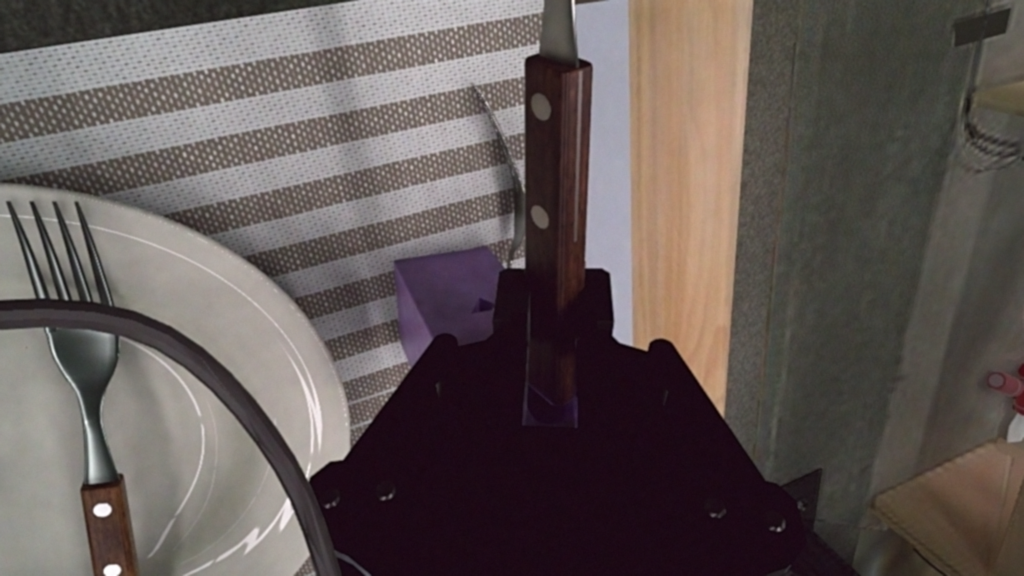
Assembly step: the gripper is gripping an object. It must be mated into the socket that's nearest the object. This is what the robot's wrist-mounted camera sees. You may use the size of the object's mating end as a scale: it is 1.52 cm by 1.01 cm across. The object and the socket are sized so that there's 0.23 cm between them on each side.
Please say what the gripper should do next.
Swing the object's tail end 11° to the far side, pivoting on its leading end. Roll it 19° clockwise, as seen from its tail end. Then slide it straight in.
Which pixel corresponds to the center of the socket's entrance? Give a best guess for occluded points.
[550, 400]
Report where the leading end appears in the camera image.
[551, 391]
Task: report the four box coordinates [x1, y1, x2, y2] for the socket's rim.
[518, 379, 583, 424]
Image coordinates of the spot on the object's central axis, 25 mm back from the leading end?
[553, 324]
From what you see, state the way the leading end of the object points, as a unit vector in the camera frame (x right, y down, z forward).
[0.02, 0.80, 0.60]
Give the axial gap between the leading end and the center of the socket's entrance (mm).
3
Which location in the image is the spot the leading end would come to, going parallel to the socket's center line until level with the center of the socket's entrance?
[551, 401]
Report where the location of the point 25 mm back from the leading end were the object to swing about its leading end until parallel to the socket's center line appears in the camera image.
[554, 314]
